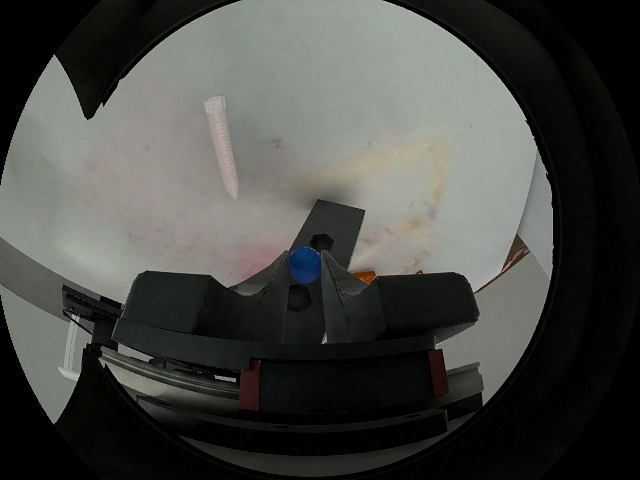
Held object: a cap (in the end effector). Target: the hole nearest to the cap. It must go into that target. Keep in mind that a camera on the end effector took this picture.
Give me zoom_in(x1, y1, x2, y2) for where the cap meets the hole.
zoom_in(270, 240, 370, 340)
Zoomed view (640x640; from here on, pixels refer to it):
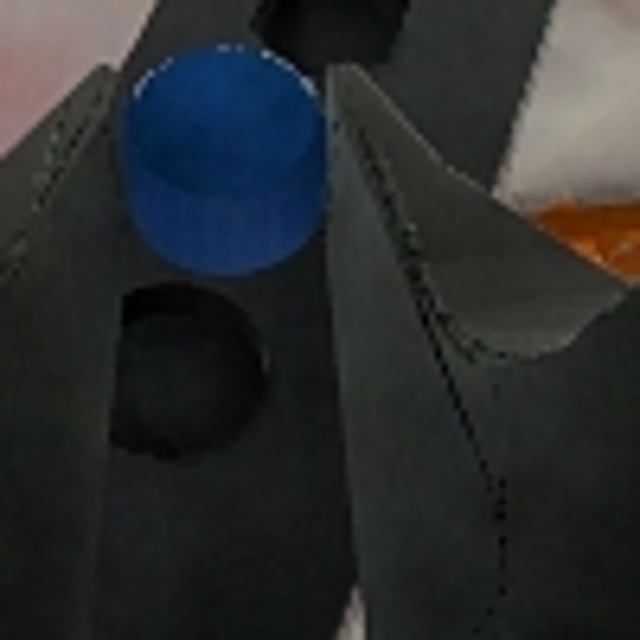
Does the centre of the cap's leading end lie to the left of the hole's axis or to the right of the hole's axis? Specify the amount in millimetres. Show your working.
Leading end at (227, 188), hole at (169, 367)
Gap along the axis ≈ 27.2 mm
Pushed straight in, it lands at (238, 309)
Its miss has a component of 75.8 px to the right
Scale that way ≈ 8.24 px/mm
Offset = 75.8 / 8.24 = 9.2 mm
=> 9.2 mm right
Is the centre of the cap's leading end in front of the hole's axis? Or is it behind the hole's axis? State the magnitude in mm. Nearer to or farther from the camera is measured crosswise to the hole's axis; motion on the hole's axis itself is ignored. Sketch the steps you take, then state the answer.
Leading end at (227, 188), hole at (169, 367)
Gap along the axis ≈ 27.2 mm
Pushed straight in, it lands at (238, 309)
Its miss has a component of 49.1 px away from the viewer
Scale that way ≈ 7.25 px/mm
Offset = 49.1 / 7.25 = 6.8 mm
=> 6.8 mm behind
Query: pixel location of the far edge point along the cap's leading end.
(215, 108)
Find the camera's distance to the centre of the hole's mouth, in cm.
17.4 cm
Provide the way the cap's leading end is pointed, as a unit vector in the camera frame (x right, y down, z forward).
[-0.01, 0.66, 0.75]
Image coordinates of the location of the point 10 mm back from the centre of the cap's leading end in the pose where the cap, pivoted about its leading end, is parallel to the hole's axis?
(222, 133)
